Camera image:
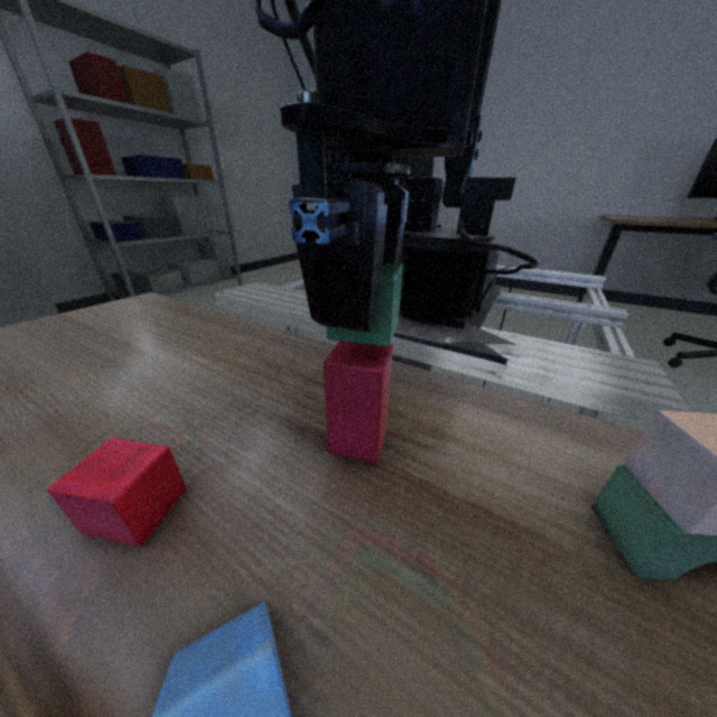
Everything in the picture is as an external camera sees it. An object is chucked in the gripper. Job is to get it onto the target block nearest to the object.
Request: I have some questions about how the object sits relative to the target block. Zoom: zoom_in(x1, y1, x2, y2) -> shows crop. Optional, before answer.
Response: zoom_in(300, 280, 420, 400)
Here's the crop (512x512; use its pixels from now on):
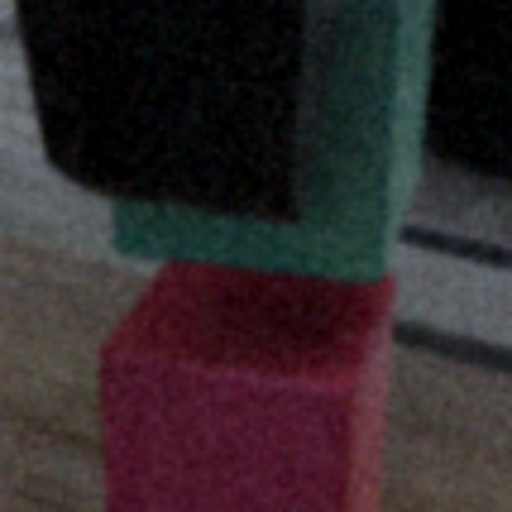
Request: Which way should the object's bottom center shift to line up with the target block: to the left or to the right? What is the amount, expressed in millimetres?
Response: left, 2.1 mm
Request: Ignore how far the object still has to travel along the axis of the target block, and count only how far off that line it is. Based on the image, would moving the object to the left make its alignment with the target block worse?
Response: No
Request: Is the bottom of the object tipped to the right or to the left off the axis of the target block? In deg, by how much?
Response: 0°
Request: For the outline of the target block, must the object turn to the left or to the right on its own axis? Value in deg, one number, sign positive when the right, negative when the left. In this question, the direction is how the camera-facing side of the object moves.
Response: -1
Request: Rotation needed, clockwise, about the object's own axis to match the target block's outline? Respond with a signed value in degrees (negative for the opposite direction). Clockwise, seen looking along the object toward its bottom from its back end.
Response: +1
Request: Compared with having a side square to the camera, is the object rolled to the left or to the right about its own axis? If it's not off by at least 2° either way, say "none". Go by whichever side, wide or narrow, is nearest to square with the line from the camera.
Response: left
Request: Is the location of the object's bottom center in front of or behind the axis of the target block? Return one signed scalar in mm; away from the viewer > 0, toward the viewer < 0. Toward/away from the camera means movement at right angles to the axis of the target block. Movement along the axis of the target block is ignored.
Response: +1.5
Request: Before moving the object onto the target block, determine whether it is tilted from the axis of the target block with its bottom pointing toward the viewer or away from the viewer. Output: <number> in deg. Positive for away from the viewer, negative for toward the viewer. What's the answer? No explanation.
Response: +1
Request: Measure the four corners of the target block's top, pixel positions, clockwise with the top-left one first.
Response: [175, 241], [399, 269], [355, 387], [93, 349]
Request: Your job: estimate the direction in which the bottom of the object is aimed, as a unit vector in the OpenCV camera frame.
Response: [-0.01, 0.87, 0.50]
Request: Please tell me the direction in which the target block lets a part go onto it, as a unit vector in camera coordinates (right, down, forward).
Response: [-0.01, 0.87, 0.49]
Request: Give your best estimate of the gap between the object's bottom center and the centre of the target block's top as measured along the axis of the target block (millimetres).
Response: 10.9 mm
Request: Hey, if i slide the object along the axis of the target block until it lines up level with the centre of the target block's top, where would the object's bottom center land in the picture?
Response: [273, 301]
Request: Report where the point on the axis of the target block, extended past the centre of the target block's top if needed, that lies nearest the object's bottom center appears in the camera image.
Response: [257, 221]
